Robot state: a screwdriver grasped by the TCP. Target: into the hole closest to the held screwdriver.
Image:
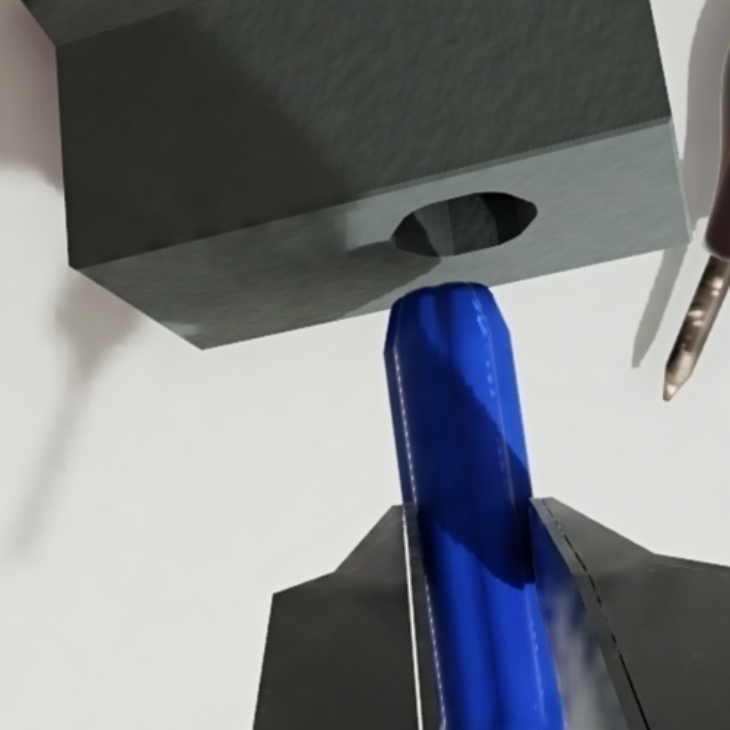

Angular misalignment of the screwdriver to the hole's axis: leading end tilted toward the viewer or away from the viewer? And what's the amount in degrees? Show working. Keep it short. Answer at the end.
If it were straight, the screwdriver would be seen about 70° from end-on
It's seen about 80° from end-on
Its back end leans 80 - 70 = 10° away from the viewer, so its leading end points toward the viewer
=> 10° toward

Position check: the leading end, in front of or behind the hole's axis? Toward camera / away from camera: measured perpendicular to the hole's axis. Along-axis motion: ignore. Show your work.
Leading end at x=439, y=288, hole at x=463, y=226
Gap along the axis ≈ 5.7 mm
Pushed straight in, it lands at x=433, y=240
Its miss has a component of 9.4 px away from the viewer
Scale that way ≈ 3.54 px/mm
Offset = 9.4 / 3.54 = 2.7 mm
=> behind
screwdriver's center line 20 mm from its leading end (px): x=463, y=467
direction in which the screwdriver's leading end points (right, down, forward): [-0.13, -0.99, 0.06]
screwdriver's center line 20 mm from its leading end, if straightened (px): x=463, y=463
